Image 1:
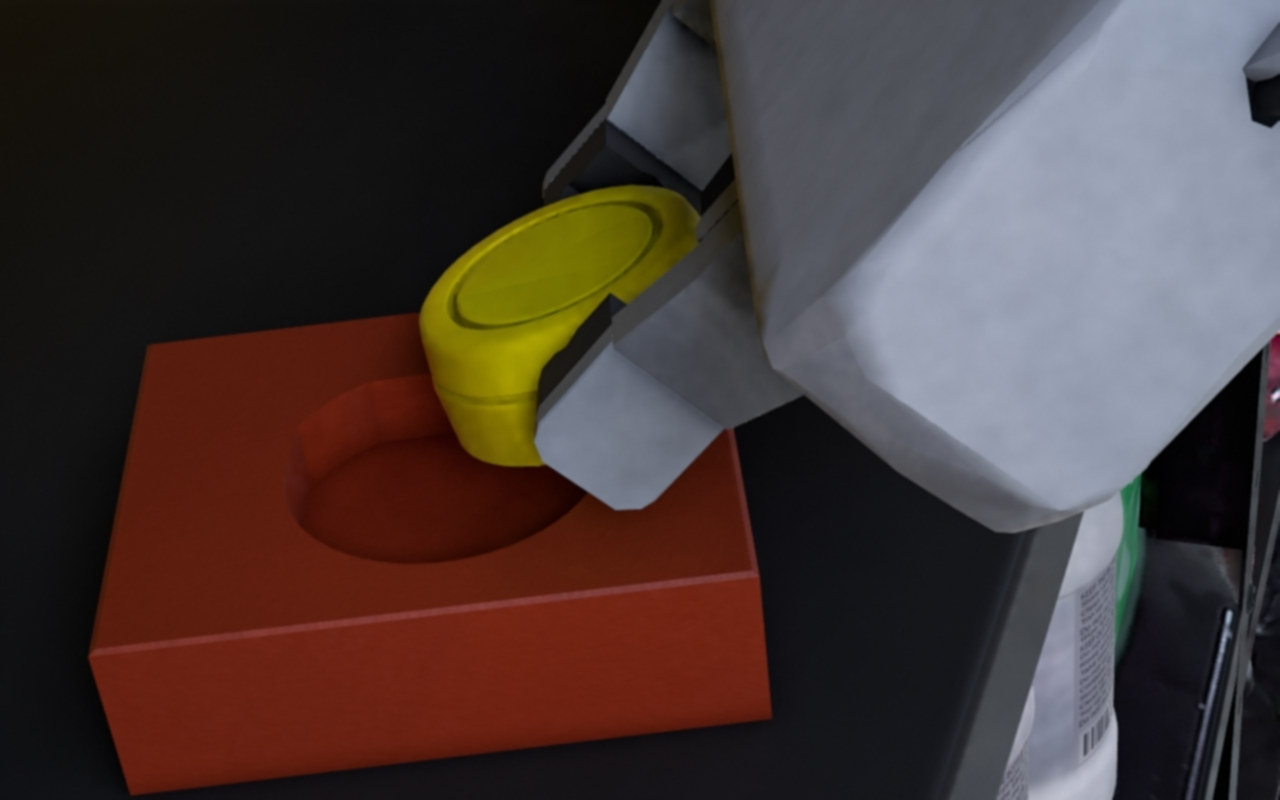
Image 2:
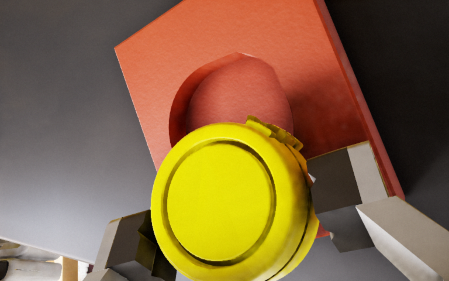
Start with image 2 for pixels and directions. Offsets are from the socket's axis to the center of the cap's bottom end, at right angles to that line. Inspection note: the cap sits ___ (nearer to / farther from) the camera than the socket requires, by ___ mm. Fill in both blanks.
Nearer to, 4 mm
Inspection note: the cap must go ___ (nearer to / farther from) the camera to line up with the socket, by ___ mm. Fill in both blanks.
Farther from, 4 mm
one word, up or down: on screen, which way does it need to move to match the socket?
up
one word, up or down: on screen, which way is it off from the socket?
down
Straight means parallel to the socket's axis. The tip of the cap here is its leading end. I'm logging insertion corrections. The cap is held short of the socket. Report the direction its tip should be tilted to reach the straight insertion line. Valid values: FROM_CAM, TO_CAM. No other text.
TO_CAM
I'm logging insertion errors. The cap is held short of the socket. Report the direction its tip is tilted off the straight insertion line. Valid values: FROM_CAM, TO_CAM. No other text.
FROM_CAM
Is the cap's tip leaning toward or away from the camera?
It's leaning away from the camera.
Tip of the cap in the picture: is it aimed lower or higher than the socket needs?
lower
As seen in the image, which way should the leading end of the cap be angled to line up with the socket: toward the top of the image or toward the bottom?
top
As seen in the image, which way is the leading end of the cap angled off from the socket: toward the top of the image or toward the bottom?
bottom
